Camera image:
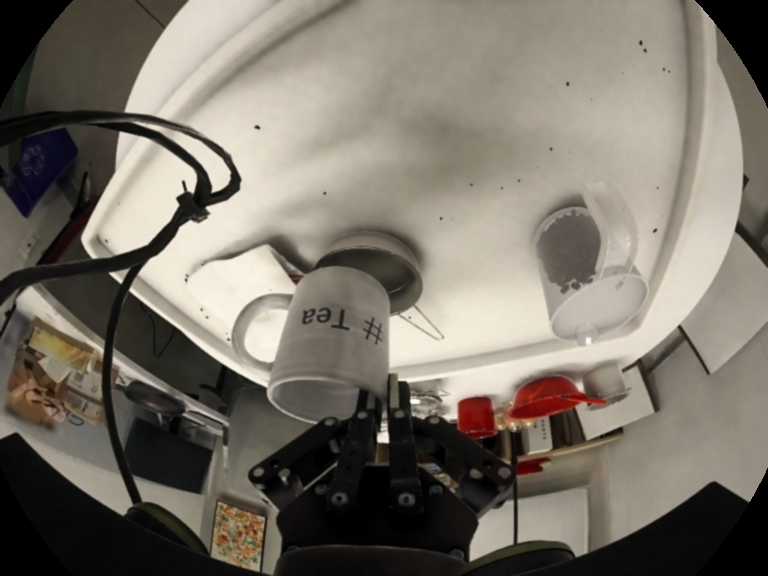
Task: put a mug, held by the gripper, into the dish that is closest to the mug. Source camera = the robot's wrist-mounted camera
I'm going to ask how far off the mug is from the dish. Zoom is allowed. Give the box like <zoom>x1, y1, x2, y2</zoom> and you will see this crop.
<zoom>210, 180, 470, 440</zoom>
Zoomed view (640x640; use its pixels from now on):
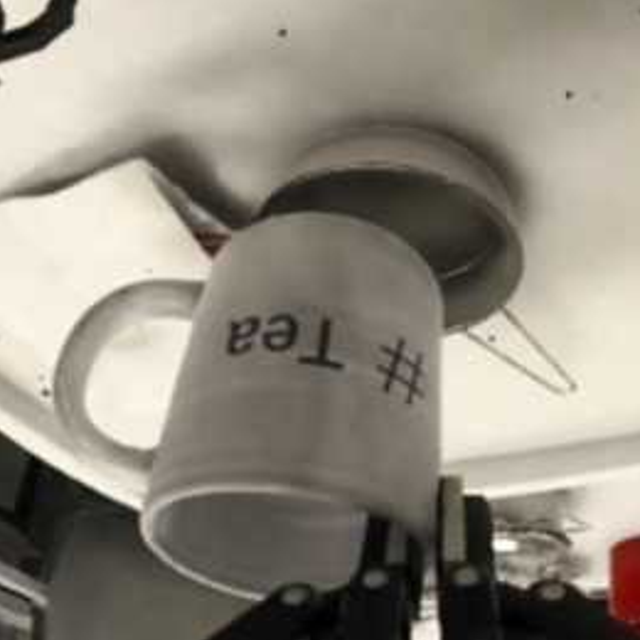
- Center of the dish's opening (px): (385, 266)
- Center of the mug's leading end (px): (323, 300)
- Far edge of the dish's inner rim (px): (370, 333)
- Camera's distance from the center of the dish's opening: 25.6 cm
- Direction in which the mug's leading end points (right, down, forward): [0.01, -0.69, 0.72]
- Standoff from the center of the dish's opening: 1.62 cm
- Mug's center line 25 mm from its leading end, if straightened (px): (312, 362)
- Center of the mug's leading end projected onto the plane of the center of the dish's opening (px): (330, 264)

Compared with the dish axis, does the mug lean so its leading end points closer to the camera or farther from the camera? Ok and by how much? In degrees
8 degrees farther

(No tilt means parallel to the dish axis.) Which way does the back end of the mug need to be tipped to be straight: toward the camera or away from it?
The back end needs to be tipped away from the camera.

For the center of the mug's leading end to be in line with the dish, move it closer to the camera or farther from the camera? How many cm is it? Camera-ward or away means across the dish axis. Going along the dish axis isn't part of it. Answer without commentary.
0.42 cm closer

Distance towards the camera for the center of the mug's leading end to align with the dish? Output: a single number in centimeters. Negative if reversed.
0.42

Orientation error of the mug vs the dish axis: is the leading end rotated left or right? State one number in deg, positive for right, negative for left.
-2

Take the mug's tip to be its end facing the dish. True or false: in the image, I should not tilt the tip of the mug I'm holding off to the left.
True
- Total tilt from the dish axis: 8 degrees
